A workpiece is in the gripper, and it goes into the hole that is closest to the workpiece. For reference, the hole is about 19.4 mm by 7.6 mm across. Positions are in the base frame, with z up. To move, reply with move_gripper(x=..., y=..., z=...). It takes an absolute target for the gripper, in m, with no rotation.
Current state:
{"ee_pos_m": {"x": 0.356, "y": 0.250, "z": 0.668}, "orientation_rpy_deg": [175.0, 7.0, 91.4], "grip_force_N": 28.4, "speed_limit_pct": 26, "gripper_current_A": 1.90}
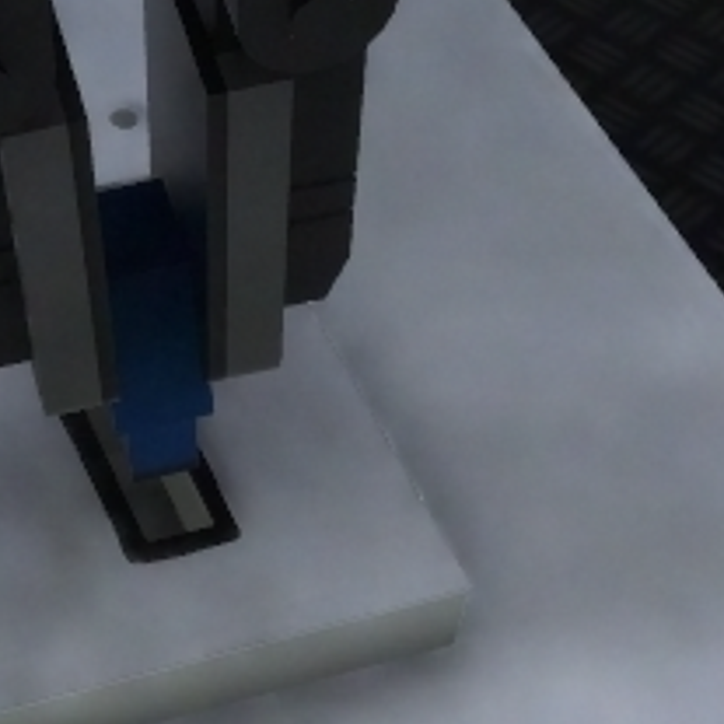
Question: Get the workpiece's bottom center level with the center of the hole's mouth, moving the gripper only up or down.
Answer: move_gripper(x=0.356, y=0.250, z=0.660)
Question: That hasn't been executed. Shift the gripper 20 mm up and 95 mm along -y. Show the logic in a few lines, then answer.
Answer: Now at {"x": 0.356, "y": 0.250, "z": 0.668}
Move by {"x": 0.000, "y": -0.095, "z": 0.020}
x: 0.356 + 0.000 = 0.356
y: 0.250 - 0.095 = 0.155
z: 0.668 + 0.020 = 0.688
Final answer: move_gripper(x=0.356, y=0.155, z=0.688)
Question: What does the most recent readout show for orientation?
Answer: [175.0, 7.0, 91.4]
